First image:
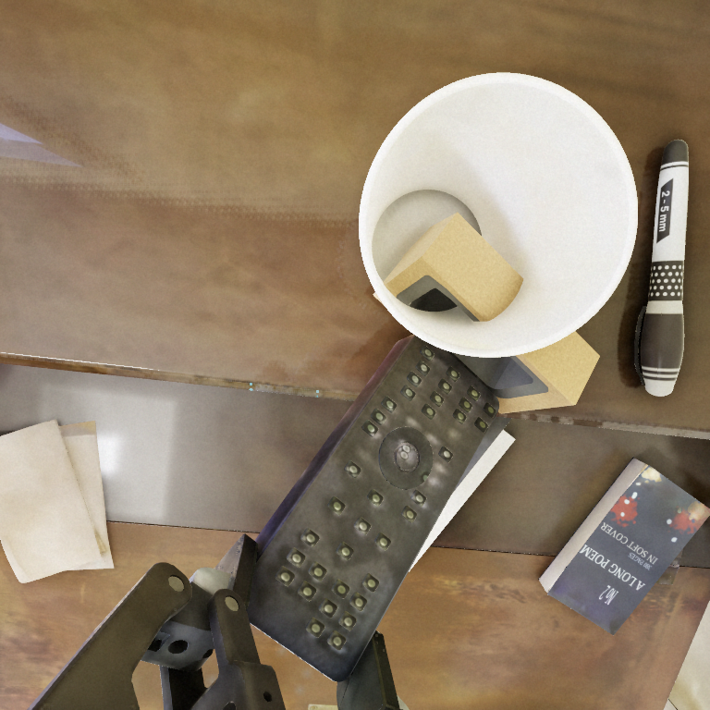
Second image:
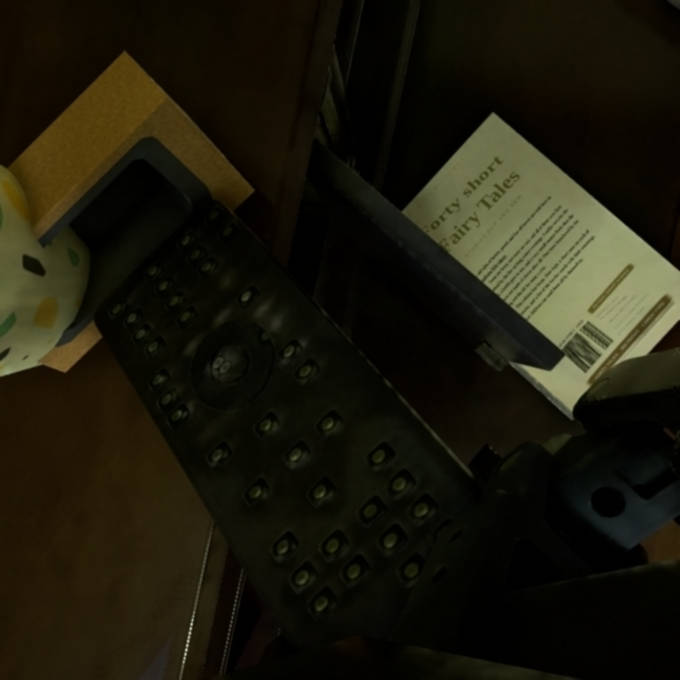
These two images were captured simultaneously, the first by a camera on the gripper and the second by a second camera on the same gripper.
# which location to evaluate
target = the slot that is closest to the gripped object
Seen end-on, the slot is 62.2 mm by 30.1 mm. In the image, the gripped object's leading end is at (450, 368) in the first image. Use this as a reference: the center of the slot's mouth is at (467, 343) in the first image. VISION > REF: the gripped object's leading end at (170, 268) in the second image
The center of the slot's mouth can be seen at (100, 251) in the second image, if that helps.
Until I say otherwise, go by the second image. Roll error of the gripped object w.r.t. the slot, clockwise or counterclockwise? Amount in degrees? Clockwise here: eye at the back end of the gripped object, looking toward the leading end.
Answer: 1° clockwise
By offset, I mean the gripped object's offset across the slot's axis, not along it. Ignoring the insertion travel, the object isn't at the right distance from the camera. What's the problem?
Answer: It's too far from the camera.
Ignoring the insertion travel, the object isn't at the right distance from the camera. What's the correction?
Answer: Bring it closer to the camera.
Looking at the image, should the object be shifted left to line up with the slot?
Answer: Yes
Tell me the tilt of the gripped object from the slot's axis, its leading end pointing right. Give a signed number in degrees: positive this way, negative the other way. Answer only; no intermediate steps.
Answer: -1
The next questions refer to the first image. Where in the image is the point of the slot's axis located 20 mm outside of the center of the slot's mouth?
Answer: (446, 375)
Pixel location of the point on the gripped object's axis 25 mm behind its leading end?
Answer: (425, 407)
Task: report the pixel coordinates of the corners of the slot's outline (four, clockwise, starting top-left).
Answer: (403, 306), (437, 286), (536, 382), (493, 390)
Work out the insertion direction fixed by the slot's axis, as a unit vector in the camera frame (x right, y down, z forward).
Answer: [0.57, -0.73, 0.38]
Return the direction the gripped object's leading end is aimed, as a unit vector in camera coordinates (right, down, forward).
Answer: [0.56, -0.74, 0.38]
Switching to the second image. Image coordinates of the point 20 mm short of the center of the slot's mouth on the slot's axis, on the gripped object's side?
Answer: (125, 291)
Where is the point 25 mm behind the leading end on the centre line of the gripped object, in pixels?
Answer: (205, 314)
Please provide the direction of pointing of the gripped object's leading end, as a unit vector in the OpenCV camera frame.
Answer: [-0.58, -0.65, 0.50]
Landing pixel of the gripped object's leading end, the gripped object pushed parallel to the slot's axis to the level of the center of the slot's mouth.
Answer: (167, 264)
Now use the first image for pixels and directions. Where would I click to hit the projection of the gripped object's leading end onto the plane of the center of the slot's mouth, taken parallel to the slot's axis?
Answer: (452, 365)
